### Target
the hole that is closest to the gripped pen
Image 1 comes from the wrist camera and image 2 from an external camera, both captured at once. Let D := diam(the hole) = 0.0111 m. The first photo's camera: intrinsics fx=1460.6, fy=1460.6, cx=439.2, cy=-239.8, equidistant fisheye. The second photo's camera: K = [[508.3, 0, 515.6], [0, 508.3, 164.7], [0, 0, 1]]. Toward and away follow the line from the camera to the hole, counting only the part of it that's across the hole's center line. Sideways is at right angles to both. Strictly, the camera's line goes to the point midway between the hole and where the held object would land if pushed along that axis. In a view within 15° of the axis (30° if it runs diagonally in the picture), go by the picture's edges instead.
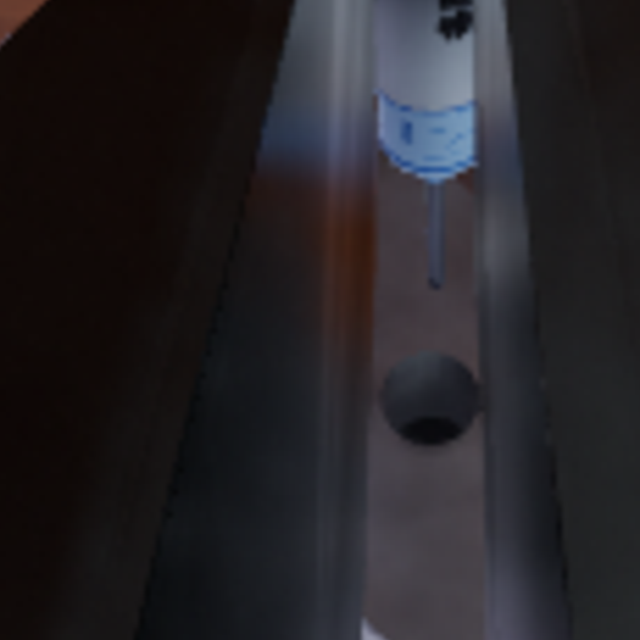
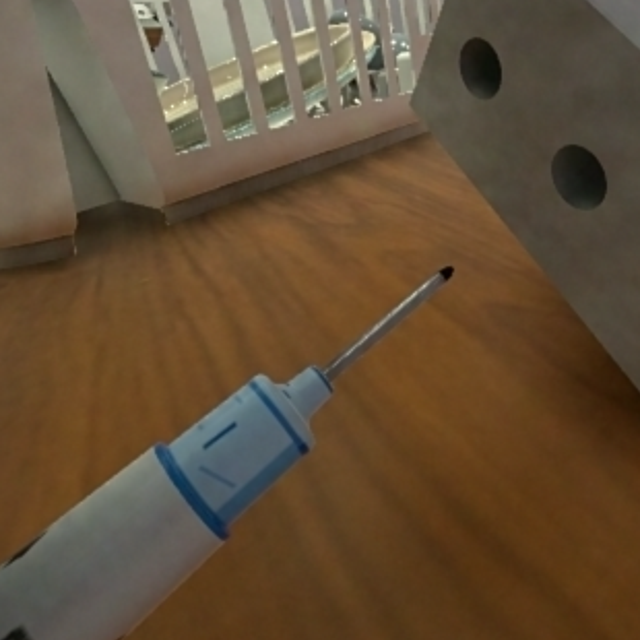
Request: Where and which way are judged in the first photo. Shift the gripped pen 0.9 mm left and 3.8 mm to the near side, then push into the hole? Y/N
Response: No. Swing the gripped pen's rear end 12 deg to the near side, pivoting on its leading end. Then make that move, and guide it straight in.
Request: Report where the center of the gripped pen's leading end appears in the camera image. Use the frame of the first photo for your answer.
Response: (436, 285)
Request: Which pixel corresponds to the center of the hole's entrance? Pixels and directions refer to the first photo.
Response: (430, 398)
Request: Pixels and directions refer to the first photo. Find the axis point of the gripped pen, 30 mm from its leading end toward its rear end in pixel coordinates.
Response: (433, 85)
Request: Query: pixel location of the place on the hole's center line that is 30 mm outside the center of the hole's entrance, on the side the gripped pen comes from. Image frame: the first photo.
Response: (427, 310)
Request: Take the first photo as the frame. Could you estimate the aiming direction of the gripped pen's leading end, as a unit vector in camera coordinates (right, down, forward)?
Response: [0.01, 0.80, 0.59]
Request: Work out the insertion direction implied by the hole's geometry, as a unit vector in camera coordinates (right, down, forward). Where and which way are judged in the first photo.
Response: [0.00, 0.66, 0.75]
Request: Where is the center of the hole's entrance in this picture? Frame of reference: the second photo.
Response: (577, 177)
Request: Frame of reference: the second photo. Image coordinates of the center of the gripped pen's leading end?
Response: (451, 268)
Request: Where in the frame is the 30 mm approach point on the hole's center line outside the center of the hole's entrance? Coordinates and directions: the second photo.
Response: (427, 253)
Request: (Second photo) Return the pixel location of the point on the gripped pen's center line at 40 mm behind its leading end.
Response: (106, 564)
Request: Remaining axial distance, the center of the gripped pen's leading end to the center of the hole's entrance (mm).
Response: 26.5 mm
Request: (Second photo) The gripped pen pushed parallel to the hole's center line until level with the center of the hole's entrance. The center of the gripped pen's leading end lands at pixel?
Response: (576, 199)
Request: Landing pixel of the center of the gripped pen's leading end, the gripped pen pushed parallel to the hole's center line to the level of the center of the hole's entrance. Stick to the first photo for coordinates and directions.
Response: (437, 366)
